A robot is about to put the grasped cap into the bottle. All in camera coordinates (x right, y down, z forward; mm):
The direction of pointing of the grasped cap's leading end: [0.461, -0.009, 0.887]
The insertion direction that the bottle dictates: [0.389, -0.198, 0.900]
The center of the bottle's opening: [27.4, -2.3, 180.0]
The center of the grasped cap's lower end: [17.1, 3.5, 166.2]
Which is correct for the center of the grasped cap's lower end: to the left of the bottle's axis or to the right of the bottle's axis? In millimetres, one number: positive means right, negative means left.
-3.9
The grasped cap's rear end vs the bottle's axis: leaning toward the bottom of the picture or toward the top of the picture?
up
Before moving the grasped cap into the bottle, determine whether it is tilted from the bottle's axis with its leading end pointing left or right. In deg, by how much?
right, 5°
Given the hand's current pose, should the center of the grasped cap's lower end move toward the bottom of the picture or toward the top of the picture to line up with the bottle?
up
